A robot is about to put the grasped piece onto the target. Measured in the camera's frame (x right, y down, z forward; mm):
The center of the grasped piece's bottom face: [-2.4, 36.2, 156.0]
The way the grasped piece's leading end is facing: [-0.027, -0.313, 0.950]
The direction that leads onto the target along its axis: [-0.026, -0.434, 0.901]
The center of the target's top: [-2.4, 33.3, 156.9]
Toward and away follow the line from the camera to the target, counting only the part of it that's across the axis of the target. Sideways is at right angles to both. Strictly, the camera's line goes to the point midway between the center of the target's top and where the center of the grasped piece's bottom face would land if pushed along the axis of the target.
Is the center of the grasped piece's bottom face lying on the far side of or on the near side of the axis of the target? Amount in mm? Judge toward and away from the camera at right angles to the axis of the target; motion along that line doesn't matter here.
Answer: Far side, 2 mm
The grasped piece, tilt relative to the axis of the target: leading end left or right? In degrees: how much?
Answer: 0°
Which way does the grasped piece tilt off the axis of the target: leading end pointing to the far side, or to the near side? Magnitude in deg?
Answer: Far side, 8°
